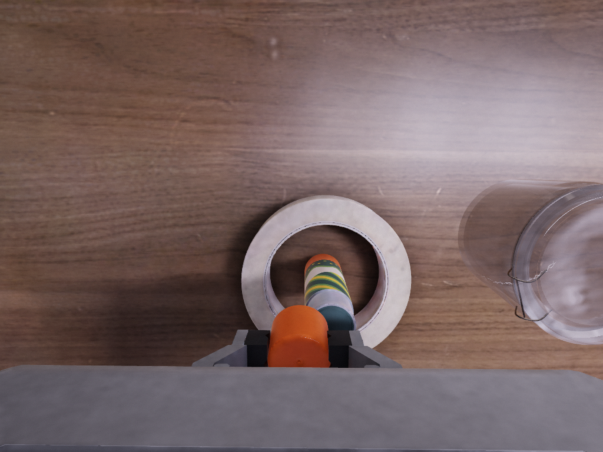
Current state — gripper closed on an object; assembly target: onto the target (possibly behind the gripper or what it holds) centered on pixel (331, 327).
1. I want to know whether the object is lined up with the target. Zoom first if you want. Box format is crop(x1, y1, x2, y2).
crop(250, 230, 440, 420)
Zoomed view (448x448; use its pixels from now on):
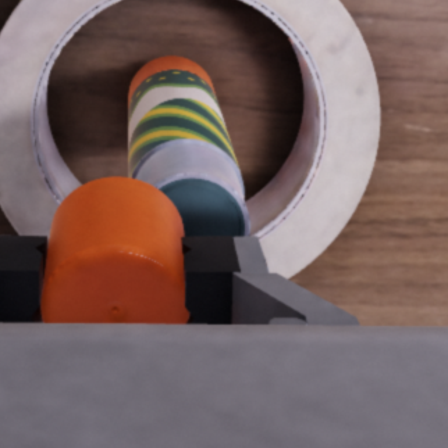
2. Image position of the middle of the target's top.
x=191, y=228
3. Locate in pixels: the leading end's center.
x=117, y=235
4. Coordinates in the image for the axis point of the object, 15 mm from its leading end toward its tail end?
x=116, y=280
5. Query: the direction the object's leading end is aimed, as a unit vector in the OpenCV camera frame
[0.01, -0.31, 0.95]
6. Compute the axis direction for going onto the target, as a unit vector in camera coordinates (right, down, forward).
[0.01, -0.17, 0.99]
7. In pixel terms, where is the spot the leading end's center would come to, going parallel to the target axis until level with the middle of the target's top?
x=117, y=219
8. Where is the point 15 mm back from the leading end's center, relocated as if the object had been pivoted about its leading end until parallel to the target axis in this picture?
x=116, y=270
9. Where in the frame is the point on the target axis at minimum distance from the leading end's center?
x=194, y=245
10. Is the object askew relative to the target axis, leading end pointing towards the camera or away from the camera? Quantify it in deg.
8 deg towards
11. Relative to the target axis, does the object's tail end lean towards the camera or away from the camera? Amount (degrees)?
8 deg away
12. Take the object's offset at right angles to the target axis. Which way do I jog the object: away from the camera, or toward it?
away
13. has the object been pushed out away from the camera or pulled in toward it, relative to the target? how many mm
pulled in toward the camera, 3 mm
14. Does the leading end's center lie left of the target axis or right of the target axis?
left
